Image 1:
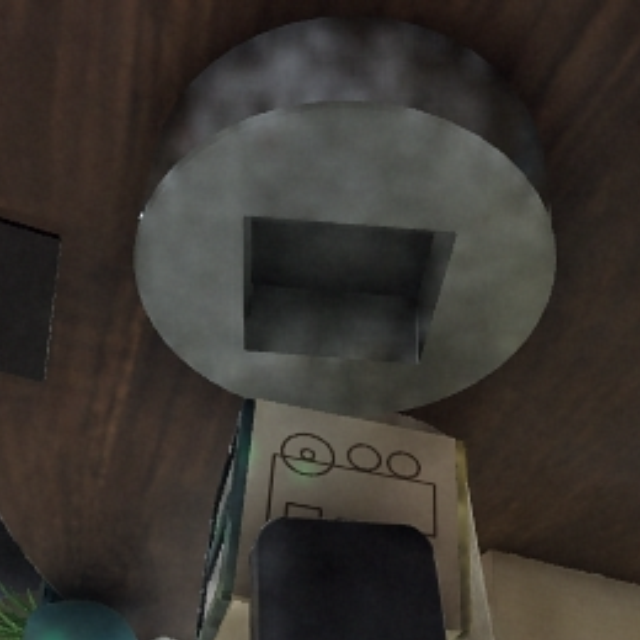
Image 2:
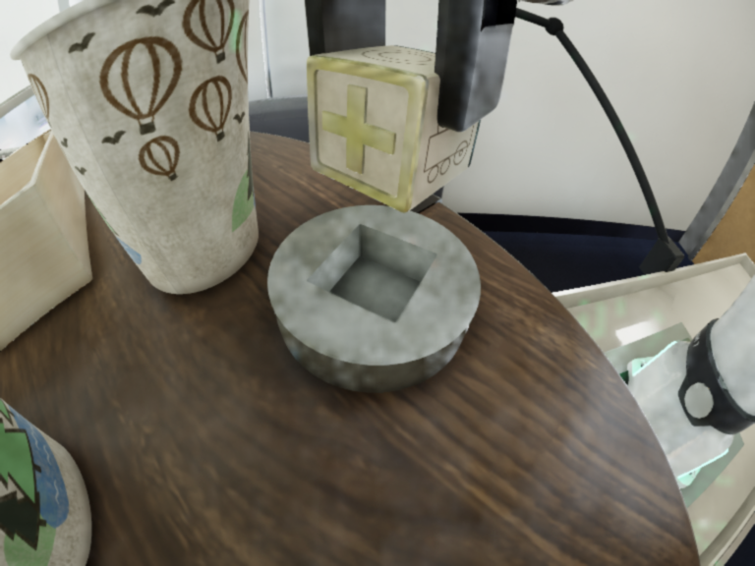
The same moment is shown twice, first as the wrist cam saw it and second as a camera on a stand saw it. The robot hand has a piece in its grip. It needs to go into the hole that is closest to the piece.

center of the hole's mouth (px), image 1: (339,297)
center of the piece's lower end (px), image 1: (329,471)
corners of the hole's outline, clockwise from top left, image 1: (242,215), (457,232), (418,364), (243,350)
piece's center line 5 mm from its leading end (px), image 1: (327,499)
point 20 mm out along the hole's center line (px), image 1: (335,387)
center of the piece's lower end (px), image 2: (393,166)
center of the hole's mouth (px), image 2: (375,266)
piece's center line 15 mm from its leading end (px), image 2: (399,112)
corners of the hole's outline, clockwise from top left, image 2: (359,223), (437,254), (395,323), (305,280)
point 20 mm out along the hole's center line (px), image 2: (377,219)
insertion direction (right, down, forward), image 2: [-0.05, 0.66, 0.75]
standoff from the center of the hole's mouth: 38 mm
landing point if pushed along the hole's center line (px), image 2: (384,269)
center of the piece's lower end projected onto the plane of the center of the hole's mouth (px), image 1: (338,283)
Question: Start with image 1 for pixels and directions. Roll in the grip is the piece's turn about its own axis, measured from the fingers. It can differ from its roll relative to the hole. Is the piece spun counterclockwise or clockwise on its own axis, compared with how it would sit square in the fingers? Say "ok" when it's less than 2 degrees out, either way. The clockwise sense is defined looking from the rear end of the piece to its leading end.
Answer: ok
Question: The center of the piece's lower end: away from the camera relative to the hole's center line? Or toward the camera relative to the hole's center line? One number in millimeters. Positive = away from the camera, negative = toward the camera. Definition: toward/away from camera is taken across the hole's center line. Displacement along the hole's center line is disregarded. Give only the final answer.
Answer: -3
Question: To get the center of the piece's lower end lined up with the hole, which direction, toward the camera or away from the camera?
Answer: away
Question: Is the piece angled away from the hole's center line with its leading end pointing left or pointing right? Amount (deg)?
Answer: right, 1 degree
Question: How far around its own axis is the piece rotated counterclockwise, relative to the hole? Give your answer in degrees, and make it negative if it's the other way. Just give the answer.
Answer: -10
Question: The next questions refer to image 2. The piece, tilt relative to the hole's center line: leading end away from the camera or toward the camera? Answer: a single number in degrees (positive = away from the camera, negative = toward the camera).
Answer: 0
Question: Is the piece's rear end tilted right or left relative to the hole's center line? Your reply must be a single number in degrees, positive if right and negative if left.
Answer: 1
